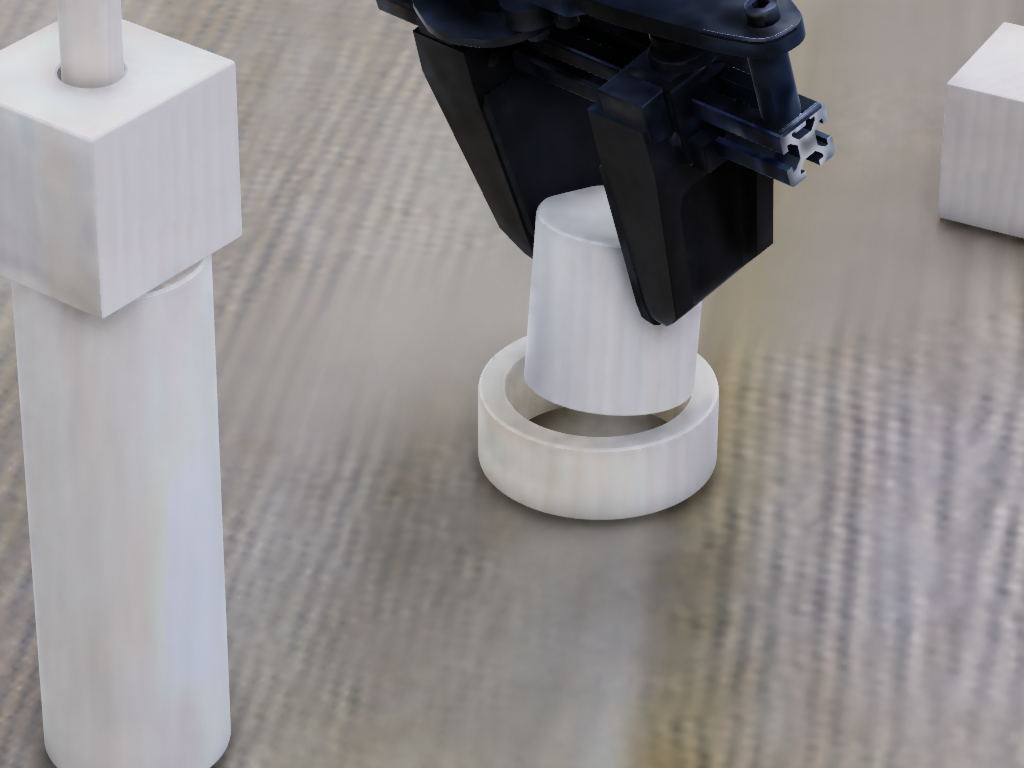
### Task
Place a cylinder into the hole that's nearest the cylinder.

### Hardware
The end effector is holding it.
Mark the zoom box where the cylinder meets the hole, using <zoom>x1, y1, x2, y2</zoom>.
<zoom>350, 210, 750, 610</zoom>
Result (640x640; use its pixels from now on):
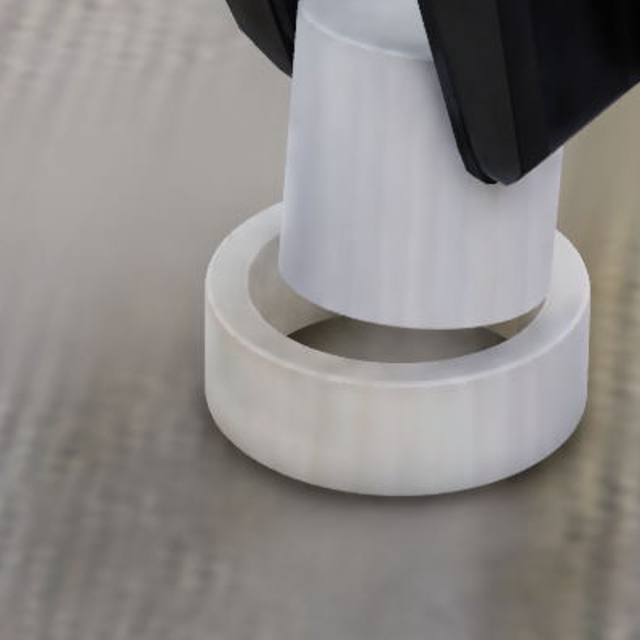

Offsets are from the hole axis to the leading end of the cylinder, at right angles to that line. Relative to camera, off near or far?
Near

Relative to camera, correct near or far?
Far
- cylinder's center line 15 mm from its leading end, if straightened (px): (416, 155)
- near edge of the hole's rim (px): (396, 360)
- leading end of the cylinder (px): (414, 275)
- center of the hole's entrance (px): (397, 278)
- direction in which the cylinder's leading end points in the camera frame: [-0.07, 0.92, 0.39]
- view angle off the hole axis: 58°
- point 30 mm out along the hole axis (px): (401, 39)
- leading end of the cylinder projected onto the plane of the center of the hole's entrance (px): (413, 310)
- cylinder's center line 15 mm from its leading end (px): (425, 146)

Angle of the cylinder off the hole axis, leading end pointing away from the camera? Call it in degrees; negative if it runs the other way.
-9

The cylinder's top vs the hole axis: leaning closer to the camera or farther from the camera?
farther
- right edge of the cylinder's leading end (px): (550, 285)

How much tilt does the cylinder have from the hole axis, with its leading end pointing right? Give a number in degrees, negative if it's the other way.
-4

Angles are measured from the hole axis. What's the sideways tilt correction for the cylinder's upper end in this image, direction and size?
Left, 4°
